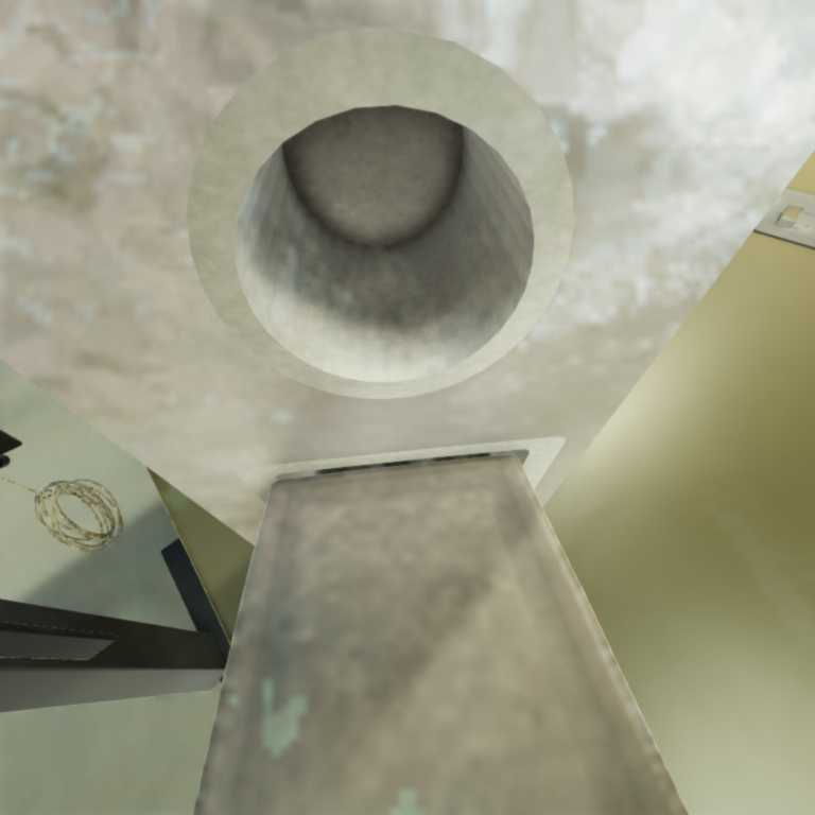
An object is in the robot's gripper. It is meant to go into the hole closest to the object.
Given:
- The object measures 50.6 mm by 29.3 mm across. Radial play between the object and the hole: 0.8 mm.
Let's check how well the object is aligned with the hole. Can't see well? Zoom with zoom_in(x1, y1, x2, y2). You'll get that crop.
zoom_in(190, 360, 640, 810)
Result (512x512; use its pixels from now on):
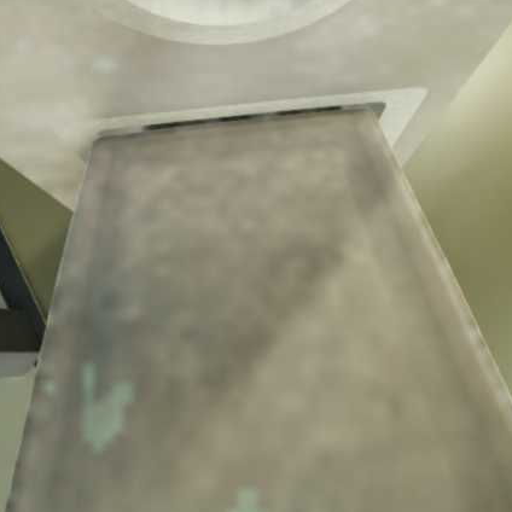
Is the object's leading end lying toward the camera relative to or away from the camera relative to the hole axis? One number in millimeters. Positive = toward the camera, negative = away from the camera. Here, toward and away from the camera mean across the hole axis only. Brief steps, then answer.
Leading end at (239, 164), hole at (246, 150)
Gap along the axis ≈ 3.3 mm
Pushed straight in, it lands at (238, 148)
Its miss has a component of 2.3 px toward the camera
Scale that way ≈ 1.98 px/mm
Offset = 2.3 / 1.98 = 1.2 mm
=> +1.2
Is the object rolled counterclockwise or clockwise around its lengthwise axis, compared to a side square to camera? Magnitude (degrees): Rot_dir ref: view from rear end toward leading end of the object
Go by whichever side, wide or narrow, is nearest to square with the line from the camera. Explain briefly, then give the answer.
Across its leading end, its midline runs from (113, 179) to (361, 149)
Square to the camera, that would run from (113, 180) to (362, 149)
So it's rolled about 0°
=> 0°
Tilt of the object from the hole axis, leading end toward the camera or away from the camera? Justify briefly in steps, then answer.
If it were straight, the object would be seen about 69° from end-on
It's seen about 56° from end-on
Its rear end leans 69 - 56 = 13° toward the camera, so its leading end points away from the camera
=> Away
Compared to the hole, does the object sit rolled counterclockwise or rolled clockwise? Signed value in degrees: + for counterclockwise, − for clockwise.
0
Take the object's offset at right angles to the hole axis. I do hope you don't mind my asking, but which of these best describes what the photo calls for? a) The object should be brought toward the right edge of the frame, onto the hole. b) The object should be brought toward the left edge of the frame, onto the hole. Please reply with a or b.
a
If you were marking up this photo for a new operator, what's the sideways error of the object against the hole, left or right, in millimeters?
Left, 1.6 mm
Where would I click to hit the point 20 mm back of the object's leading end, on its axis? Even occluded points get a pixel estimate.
(251, 270)
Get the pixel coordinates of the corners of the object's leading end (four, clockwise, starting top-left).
(90, 132), (373, 100), (353, 188), (130, 216)
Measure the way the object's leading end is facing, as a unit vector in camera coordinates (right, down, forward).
[-0.11, -0.64, 0.76]
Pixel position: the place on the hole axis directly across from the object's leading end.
(247, 165)
